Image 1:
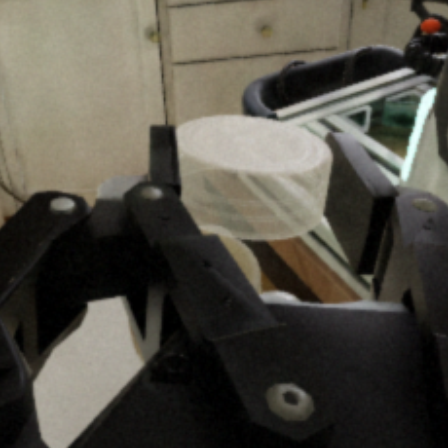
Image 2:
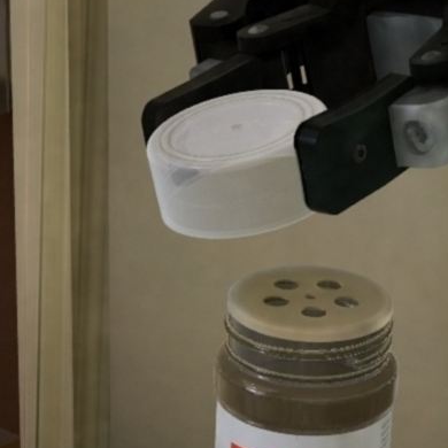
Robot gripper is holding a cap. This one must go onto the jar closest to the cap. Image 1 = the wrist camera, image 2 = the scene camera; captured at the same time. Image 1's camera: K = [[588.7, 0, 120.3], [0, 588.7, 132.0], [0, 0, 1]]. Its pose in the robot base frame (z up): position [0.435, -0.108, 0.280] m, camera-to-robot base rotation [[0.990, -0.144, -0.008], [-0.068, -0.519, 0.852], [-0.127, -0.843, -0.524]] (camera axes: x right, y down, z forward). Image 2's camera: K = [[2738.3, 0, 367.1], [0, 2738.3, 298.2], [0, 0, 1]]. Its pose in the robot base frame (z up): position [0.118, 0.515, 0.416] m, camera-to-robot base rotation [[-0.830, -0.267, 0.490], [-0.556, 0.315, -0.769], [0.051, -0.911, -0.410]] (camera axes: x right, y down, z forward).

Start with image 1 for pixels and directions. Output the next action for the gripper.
Swing the cap's tail end 8° left and 11° toward the camera, pivoting on its lower end. Move the cap 15 mm left and 5 mm toward the camera. Then slide it straight on.
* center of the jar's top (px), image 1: [193, 270]
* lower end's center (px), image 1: [242, 199]
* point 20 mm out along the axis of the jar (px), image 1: [189, 219]
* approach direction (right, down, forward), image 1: [0.13, 0.84, 0.52]
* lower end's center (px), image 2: [252, 195]
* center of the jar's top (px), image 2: [310, 296]
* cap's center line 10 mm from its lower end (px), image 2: [243, 158]
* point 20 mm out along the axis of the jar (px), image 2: [313, 218]
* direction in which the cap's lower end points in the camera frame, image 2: [0.18, 0.88, 0.45]
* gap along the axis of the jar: 22 mm
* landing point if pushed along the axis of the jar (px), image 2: [248, 281]
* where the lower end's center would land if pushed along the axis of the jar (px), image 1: [244, 256]

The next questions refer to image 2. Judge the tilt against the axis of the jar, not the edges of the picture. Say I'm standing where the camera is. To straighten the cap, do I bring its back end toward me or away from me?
Away

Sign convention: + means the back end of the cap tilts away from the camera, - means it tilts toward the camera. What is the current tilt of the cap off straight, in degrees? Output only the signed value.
-3

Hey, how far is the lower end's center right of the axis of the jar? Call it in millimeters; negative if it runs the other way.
-15

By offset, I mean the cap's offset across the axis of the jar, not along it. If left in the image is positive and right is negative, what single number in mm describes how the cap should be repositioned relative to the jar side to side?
-15 mm
